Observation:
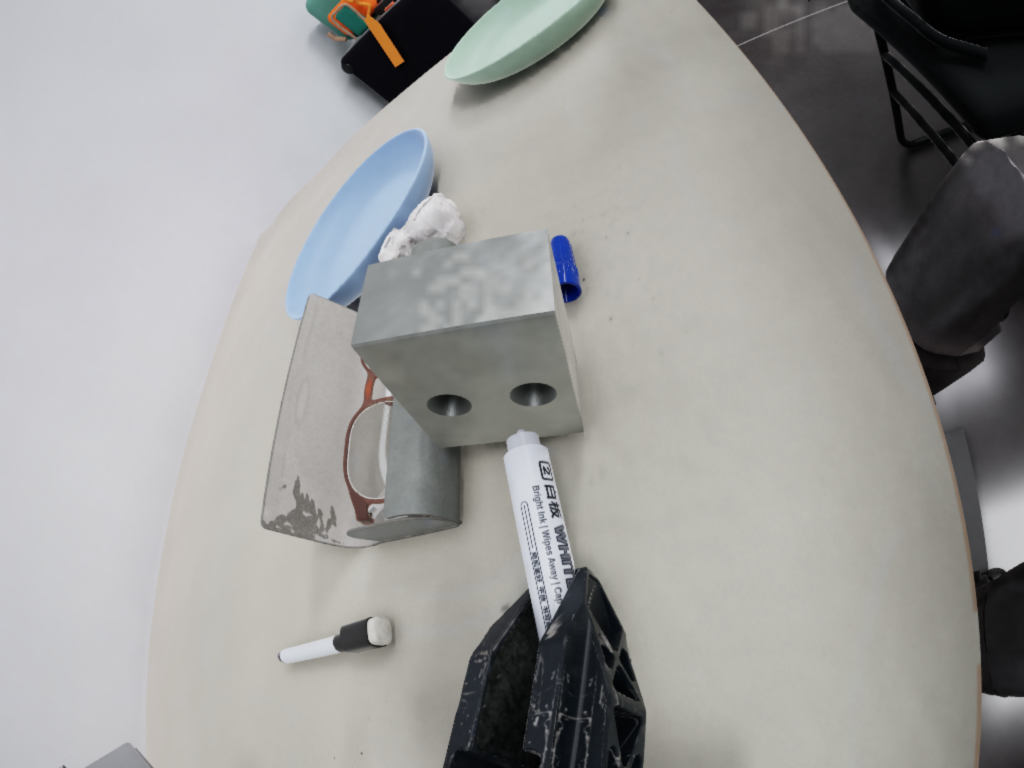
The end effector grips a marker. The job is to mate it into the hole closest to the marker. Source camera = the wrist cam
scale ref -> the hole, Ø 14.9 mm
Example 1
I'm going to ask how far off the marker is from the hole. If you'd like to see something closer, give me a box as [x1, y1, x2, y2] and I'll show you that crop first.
[380, 310, 680, 610]
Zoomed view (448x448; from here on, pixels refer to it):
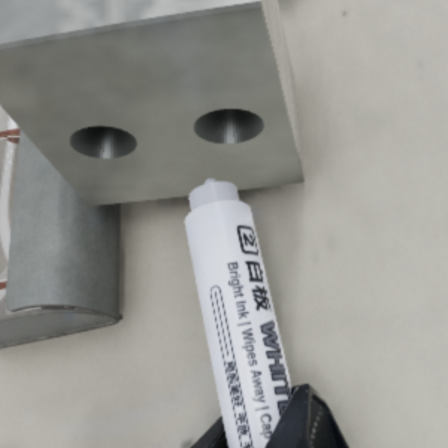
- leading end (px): (209, 178)
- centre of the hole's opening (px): (228, 127)
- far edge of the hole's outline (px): (229, 143)
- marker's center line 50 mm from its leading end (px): (261, 421)
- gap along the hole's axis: 11.5 mm
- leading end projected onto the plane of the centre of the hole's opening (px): (208, 129)
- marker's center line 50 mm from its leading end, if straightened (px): (216, 427)
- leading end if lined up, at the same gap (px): (231, 176)
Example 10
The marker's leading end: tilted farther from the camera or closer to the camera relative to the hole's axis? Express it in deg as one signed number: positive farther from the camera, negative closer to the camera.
0.4
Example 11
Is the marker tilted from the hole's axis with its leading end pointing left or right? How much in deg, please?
left, 9.3°
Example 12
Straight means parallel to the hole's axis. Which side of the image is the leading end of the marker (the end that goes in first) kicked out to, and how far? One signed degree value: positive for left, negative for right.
9.3°
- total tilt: 9.3°
